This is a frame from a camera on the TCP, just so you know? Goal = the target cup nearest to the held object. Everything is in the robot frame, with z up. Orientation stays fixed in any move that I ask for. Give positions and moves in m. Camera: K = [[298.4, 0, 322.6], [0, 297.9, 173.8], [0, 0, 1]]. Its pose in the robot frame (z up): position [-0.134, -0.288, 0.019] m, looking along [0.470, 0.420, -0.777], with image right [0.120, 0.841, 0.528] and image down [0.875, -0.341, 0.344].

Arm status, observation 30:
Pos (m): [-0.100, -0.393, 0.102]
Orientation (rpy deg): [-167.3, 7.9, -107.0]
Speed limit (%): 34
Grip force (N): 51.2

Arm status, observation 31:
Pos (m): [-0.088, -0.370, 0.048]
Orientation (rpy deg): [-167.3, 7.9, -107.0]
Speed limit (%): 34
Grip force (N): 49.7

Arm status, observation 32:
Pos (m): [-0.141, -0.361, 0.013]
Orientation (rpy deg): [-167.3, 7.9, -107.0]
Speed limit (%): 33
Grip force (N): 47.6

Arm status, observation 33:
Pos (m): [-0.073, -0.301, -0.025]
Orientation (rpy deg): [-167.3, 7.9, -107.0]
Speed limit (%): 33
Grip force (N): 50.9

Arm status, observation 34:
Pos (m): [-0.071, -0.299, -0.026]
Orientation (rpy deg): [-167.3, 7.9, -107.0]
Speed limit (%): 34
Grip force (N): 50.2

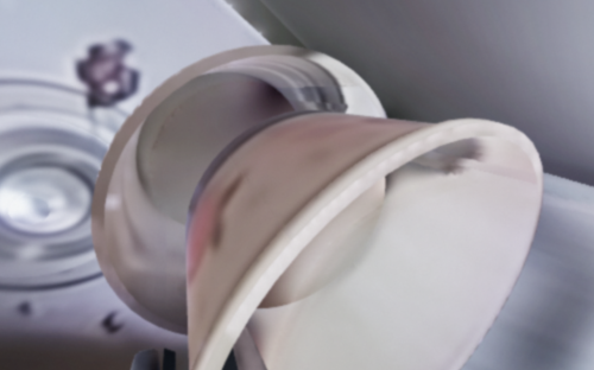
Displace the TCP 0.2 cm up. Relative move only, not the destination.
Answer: [0.000, 0.000, 0.002]
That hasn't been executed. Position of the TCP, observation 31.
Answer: [-0.088, -0.370, 0.048]
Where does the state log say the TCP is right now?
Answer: [-0.071, -0.299, -0.026]
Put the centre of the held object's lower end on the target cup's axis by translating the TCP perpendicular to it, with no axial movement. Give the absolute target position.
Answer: [-0.075, -0.305, -0.026]
